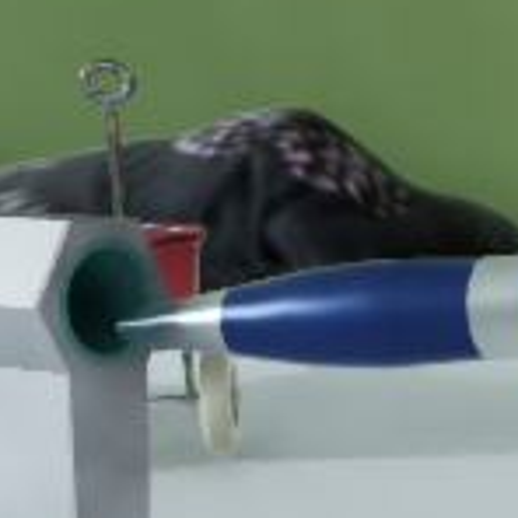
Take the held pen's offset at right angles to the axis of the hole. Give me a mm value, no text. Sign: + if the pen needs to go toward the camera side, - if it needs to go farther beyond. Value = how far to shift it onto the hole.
2.3

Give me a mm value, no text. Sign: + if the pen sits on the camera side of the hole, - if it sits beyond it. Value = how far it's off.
-2.3

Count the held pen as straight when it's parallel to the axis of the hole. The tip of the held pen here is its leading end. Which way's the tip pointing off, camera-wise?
Toward the camera.

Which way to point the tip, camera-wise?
Away from the camera.

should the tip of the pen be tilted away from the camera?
yes

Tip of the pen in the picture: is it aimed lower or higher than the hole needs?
lower

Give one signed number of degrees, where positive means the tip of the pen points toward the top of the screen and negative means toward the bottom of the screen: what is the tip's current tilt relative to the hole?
-7

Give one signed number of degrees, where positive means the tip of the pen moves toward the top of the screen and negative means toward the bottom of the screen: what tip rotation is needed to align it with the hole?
7

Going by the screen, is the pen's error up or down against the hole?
The error is down on the screen.
